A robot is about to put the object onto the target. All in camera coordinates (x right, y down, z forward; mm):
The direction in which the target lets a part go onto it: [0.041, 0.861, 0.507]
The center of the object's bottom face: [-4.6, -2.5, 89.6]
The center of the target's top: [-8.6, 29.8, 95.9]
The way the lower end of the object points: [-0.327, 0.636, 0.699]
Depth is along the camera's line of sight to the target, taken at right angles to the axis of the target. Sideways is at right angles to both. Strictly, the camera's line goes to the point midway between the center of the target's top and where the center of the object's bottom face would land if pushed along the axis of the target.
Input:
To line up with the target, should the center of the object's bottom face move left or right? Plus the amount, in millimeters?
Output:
Left, 7 mm
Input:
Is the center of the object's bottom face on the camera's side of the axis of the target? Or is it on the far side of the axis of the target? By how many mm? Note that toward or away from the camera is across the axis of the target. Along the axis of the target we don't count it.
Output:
Far side, 10 mm
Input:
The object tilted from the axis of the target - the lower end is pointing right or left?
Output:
Left
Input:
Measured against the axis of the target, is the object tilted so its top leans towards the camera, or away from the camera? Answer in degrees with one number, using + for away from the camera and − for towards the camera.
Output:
-19.9
